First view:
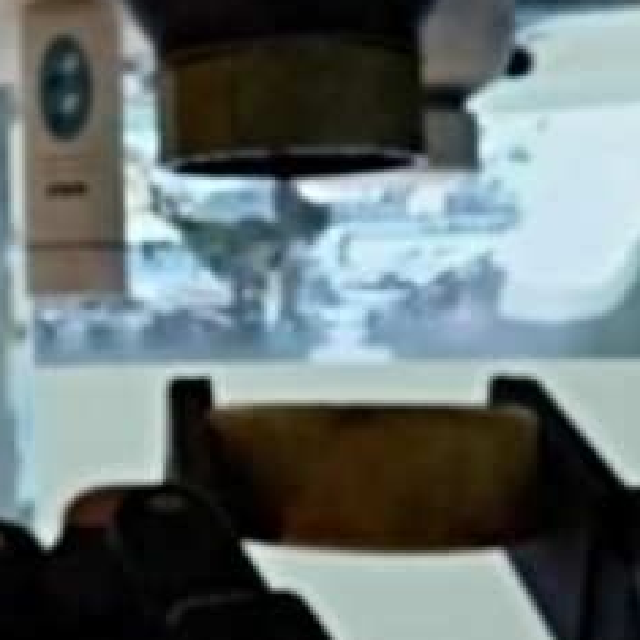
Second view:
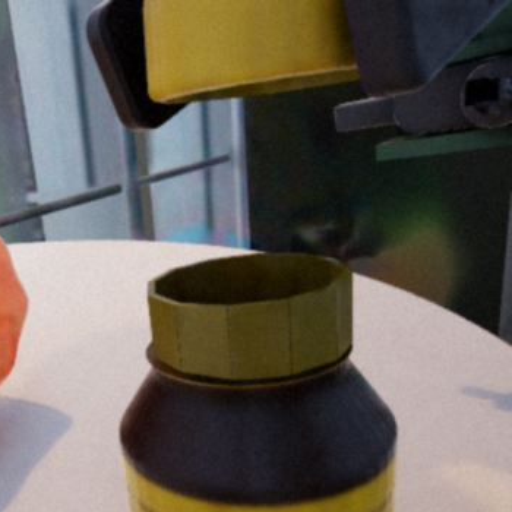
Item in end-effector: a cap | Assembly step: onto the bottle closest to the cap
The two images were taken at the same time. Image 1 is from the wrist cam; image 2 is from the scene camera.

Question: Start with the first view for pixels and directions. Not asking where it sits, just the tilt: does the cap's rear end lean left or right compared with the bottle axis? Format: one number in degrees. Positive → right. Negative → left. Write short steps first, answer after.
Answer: Leading end at x=364, y=403
10 mm back along its center line: x=366, y=482
If it were straight, that would be at x=367, y=481
The difference has a component of 1.5 px left
At about 7.93 px/mm, that's 1.5 / 7.93 = 0.2 mm
Its rear end leans asin(0.2 / 10) = 1° that way, so its leading end points right
=> -1
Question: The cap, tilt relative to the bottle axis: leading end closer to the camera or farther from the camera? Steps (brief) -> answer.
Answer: If it were straight, the cap would be seen about 95° from end-on
It's seen about 91° from end-on
Its rear end leans 95 - 91 = 4° closer to the camera, so its leading end points farther from the camera
=> Farther
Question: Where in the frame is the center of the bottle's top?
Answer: x=290, y=168
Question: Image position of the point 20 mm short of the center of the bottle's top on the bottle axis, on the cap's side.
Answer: x=296, y=317
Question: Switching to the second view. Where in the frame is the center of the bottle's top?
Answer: x=243, y=276
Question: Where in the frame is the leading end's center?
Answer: x=282, y=87
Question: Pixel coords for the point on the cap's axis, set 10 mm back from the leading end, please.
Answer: x=281, y=18
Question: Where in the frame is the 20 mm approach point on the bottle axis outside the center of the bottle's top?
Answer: x=237, y=164
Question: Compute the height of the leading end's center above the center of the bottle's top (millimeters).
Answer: 31.4 mm
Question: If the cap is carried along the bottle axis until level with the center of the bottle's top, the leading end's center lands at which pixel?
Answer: x=288, y=277
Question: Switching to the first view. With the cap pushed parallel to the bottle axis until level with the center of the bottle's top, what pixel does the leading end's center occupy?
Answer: x=353, y=165
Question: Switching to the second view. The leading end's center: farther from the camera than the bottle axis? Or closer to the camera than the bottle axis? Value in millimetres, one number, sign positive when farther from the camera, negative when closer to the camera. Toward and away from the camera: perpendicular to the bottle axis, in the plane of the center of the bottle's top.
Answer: -3.3
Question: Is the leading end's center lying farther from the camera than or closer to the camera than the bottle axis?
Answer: Closer
